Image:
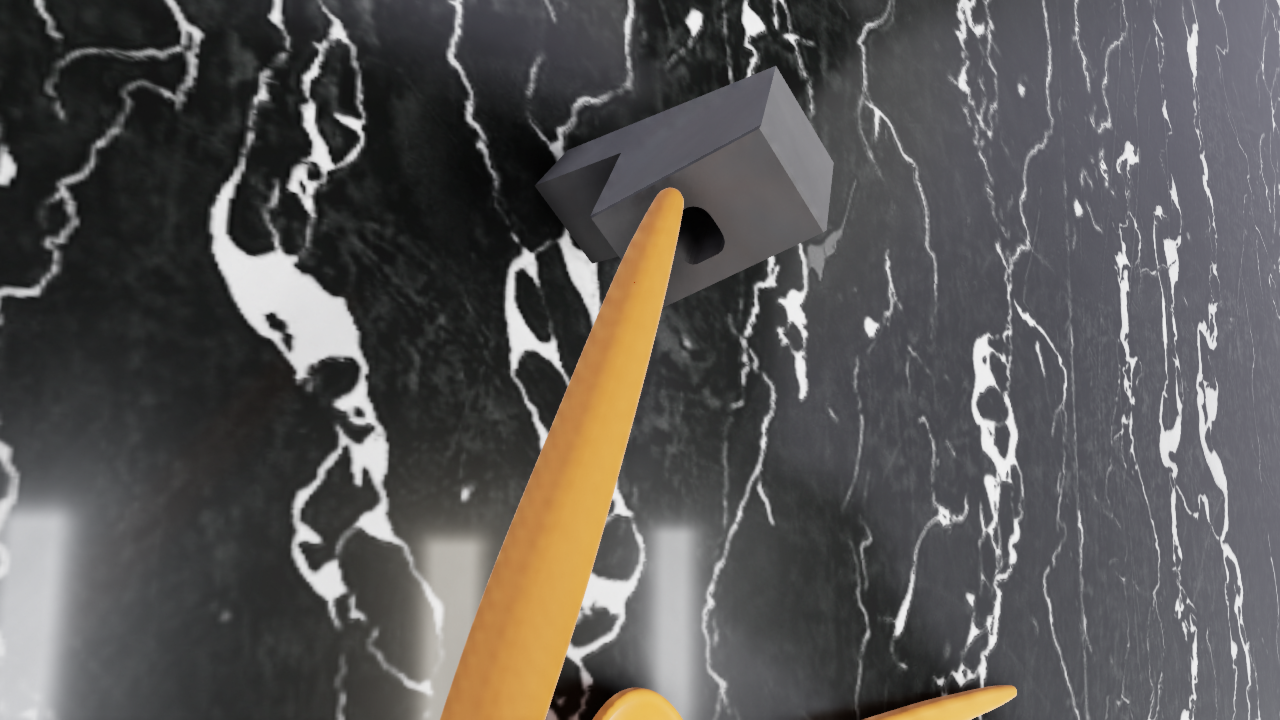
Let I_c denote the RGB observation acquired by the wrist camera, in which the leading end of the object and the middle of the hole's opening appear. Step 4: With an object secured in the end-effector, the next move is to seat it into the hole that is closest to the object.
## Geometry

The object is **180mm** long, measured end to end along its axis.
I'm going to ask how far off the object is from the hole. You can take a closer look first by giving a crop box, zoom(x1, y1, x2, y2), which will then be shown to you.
zoom(540, 80, 810, 350)
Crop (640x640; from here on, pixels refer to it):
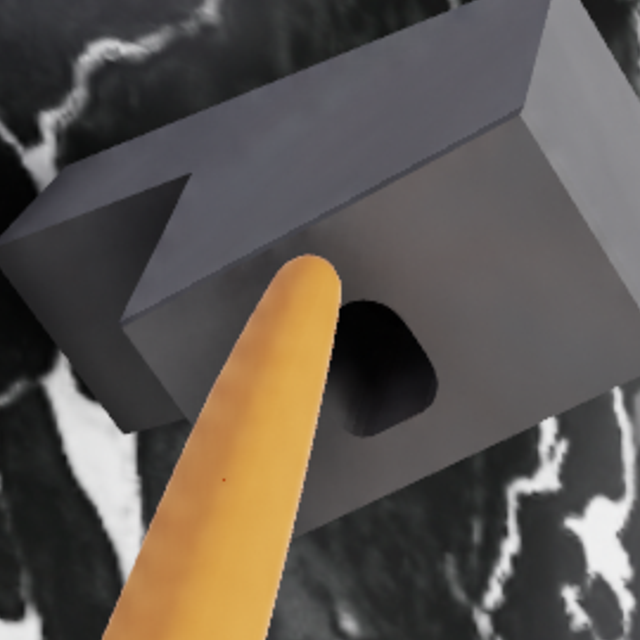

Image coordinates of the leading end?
(315, 267)

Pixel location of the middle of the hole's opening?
(362, 369)

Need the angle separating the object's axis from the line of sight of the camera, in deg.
37

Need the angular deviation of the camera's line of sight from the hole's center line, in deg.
30

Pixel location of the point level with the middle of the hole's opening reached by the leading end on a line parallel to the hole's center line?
(320, 253)

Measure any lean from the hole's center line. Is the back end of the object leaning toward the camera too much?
No

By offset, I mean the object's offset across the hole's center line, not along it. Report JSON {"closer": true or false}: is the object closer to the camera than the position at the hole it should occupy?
{"closer": true}

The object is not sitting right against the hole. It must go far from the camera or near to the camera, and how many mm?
Far from the camera, by 7.2 mm.
